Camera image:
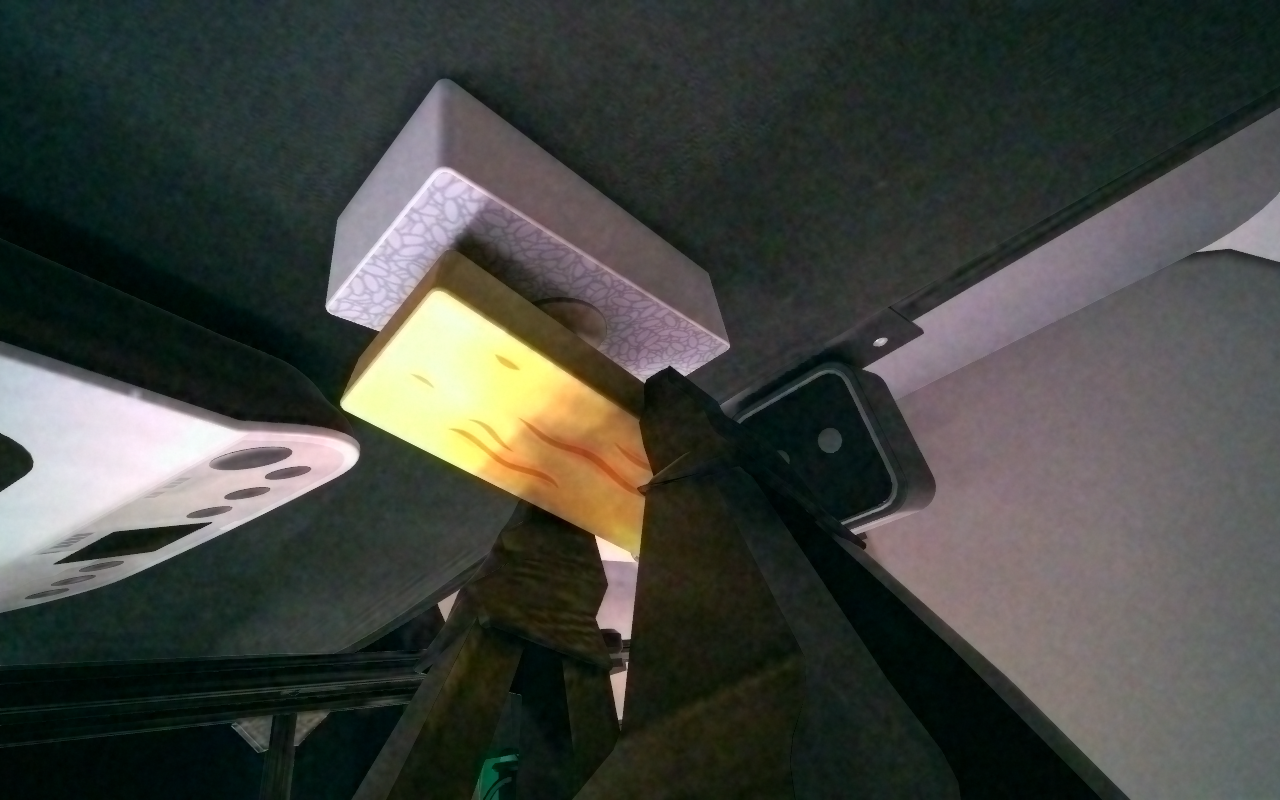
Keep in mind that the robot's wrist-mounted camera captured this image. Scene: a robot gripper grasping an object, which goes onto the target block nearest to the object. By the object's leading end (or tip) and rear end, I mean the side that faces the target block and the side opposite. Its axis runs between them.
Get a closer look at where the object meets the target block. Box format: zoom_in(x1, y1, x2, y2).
zoom_in(200, 30, 940, 770)
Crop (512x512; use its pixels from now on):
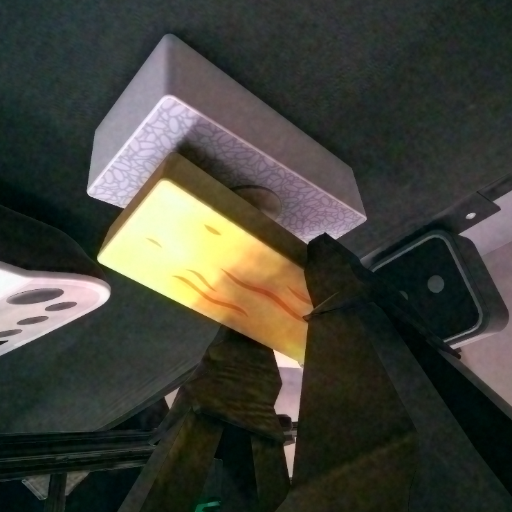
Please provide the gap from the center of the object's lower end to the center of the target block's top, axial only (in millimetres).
21.2
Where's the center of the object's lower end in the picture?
(279, 277)
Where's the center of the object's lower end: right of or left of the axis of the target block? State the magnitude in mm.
5.8 mm right
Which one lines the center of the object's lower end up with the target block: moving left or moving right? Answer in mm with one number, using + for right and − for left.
-5.8
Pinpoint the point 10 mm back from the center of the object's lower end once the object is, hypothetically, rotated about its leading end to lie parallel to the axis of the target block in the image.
(284, 314)
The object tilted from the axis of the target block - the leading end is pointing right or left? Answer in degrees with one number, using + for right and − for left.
5
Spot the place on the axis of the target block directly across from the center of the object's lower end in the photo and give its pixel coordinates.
(255, 280)
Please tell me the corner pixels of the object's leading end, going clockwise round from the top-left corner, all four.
(173, 146), (409, 314), (342, 356), (107, 228)
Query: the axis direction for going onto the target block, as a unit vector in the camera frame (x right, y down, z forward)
[-0.17, -0.85, 0.50]
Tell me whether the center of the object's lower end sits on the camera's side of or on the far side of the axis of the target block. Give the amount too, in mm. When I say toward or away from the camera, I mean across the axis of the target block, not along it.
0.2 mm to the far side
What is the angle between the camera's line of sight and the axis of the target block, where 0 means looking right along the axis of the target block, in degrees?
53
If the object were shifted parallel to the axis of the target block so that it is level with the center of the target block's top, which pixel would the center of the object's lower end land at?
(268, 209)
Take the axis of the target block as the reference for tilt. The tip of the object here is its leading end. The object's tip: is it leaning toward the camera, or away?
away
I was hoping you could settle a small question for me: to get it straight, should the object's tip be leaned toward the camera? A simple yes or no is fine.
Yes
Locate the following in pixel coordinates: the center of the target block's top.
(247, 211)
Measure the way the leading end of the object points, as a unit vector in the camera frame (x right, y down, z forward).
[-0.07, -0.66, 0.75]
